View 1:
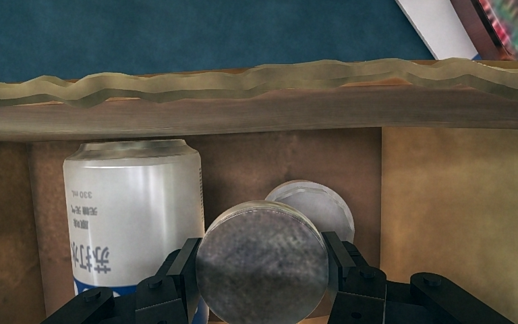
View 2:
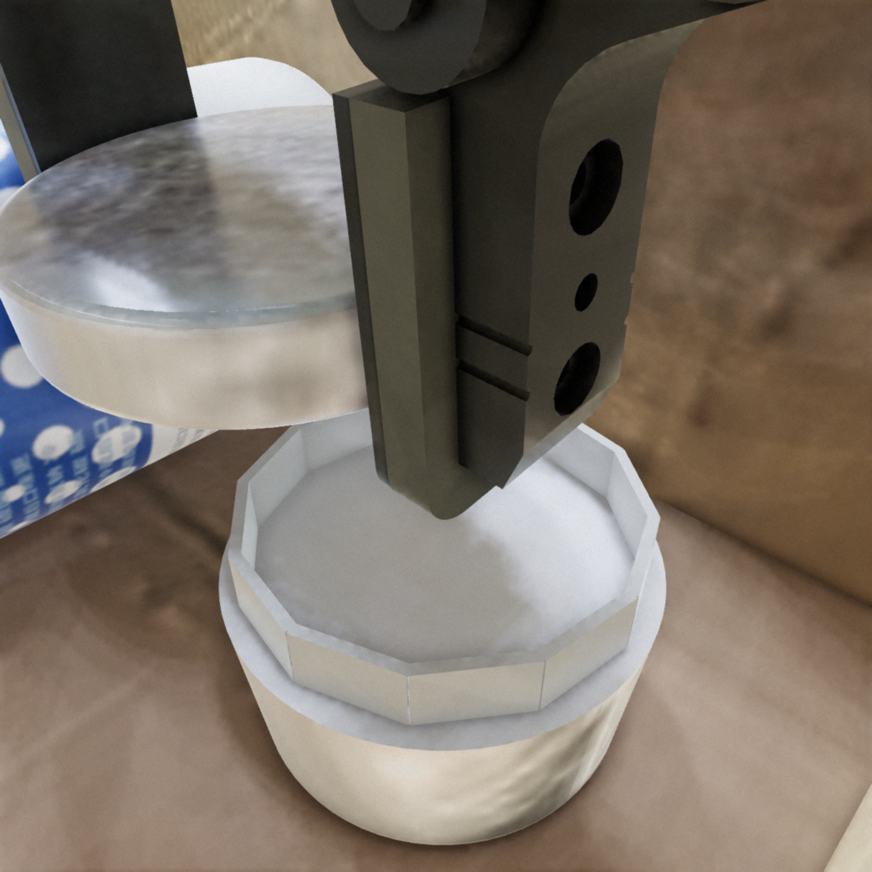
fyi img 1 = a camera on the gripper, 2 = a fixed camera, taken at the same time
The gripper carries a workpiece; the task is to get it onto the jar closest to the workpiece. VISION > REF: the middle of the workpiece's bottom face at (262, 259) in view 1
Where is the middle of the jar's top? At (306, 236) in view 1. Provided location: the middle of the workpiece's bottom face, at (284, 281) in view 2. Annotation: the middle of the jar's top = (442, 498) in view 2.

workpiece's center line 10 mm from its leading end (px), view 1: (262, 270)
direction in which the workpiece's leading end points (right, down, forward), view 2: [0.04, 0.77, 0.64]
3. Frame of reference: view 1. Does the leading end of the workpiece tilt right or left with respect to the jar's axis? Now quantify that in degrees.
0 deg
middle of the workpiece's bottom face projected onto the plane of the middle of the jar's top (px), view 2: (304, 432)
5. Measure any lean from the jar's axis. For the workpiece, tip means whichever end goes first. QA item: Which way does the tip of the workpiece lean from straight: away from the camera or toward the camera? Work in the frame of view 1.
The tip leans 4° toward the camera.
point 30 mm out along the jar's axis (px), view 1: (314, 259)
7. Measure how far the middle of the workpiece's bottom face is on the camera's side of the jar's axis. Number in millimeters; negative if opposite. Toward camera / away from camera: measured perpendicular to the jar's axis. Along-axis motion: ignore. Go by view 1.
-0.1
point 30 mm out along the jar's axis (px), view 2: (443, 259)
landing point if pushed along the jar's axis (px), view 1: (262, 243)
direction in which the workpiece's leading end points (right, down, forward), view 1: [0.01, -0.16, 0.99]
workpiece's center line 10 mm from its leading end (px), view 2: (269, 197)
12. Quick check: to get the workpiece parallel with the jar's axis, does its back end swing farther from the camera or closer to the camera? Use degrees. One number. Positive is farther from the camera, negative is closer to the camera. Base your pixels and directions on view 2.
+3
